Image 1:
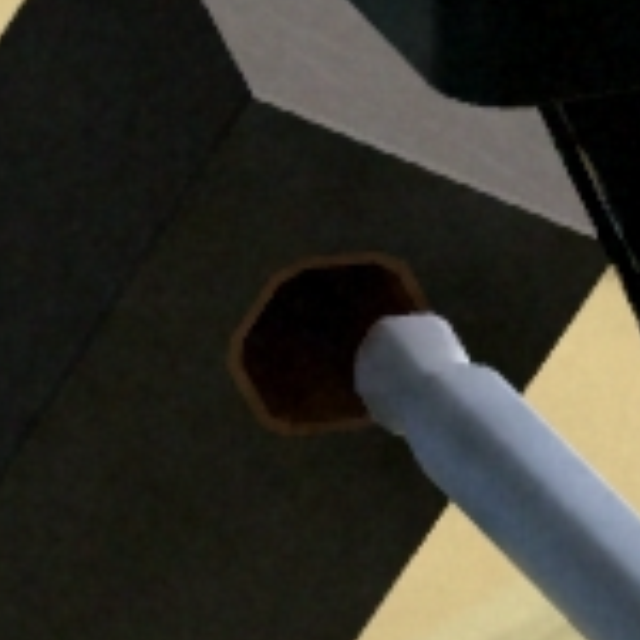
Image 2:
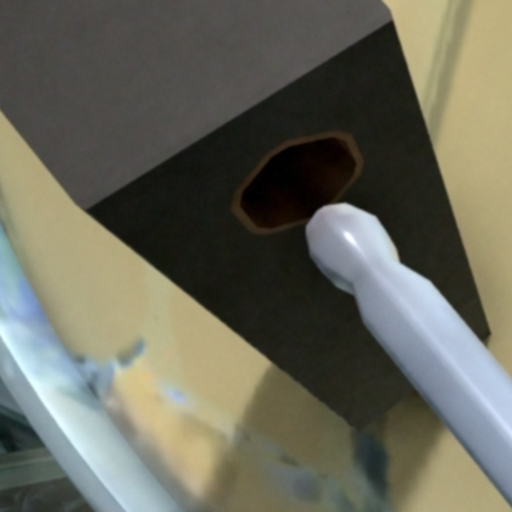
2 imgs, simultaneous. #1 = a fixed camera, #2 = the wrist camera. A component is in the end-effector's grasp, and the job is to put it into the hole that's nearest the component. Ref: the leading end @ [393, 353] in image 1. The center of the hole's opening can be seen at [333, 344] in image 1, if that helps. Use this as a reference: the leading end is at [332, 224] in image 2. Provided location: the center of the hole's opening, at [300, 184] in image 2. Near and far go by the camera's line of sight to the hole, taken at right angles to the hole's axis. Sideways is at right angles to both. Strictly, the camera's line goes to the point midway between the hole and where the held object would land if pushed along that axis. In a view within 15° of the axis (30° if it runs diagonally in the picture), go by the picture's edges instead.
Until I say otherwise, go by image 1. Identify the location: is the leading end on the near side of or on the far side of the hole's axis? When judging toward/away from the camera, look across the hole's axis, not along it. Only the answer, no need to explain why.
Near side
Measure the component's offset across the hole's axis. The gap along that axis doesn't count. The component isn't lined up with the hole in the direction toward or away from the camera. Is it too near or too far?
Too near
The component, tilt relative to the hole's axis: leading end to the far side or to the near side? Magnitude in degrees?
6° to the far side
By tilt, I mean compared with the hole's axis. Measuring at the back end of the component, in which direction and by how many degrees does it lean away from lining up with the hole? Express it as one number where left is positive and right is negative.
-9°
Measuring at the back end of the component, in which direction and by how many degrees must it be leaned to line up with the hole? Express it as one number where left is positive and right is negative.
+9°
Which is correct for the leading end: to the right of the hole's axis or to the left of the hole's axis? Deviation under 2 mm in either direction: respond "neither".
Right
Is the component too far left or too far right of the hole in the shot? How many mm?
Right, 2.9 mm
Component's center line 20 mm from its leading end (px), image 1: [520, 482]
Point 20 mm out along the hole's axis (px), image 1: [428, 524]
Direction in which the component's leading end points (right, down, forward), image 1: [-0.39, -0.40, 0.83]
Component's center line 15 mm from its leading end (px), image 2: [431, 344]
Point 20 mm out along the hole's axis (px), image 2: [436, 349]
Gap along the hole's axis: 6.8 mm
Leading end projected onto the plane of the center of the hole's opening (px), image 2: [284, 166]
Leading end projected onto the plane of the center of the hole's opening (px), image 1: [361, 293]
